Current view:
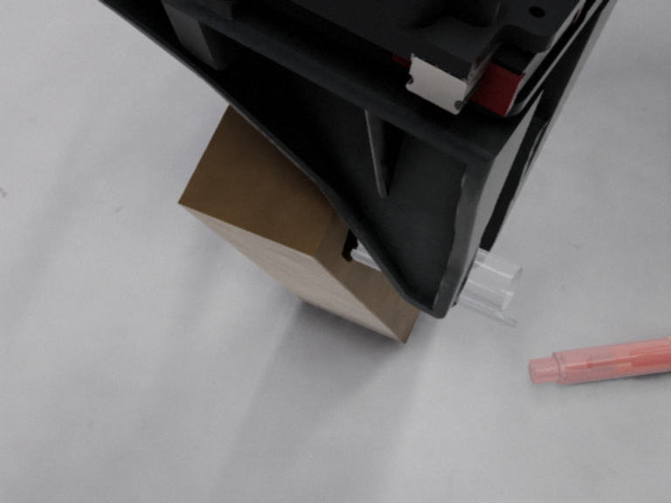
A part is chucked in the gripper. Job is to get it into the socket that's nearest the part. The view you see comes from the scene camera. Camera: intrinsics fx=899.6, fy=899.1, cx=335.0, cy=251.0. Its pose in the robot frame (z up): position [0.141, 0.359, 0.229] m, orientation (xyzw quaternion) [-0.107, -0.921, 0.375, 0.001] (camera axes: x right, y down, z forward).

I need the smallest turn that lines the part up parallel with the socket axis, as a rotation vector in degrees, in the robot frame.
[3, 4, 1]
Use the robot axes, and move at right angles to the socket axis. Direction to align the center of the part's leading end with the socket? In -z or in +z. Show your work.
Move down in the image ≈ -0.5 mm, along [0.52, 0.56, -0.64]
Move away from the camera ≈ -1.9 mm, along [-0.44, -0.47, -0.76]
z: -0.5 × -0.64 + -1.9 × -0.76 = 1.8 mm
=> +z
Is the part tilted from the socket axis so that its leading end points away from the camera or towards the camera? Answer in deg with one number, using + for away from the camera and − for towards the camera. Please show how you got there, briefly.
Leading end at [365, 230]
30 mm back along its center line: [472, 279]
If it were straight, that would be at [474, 271]
The difference has a component of 2.0 px away from the camera
At about 1.14 px/mm, that's 2.0 / 1.14 = 1.8 mm
Its rear end leans asin(1.8 / 30) = 3° that way, so its leading end points towards the camera
=> -3
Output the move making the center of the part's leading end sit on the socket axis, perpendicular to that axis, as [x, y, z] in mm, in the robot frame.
[0.6, 0.6, 1.8]
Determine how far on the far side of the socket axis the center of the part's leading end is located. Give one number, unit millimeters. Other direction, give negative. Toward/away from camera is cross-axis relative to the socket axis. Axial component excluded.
1.9
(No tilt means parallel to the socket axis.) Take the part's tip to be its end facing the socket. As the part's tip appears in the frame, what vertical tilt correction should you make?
Tip tilted down
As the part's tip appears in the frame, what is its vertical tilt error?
Tip tilted up
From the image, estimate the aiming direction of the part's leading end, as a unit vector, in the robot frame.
[0.72, -0.69, 0.08]
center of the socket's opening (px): [360, 226]
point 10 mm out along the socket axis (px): [395, 239]
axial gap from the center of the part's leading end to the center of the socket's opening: 0.8 mm
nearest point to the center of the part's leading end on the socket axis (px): [363, 228]
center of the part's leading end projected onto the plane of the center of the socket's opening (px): [363, 229]
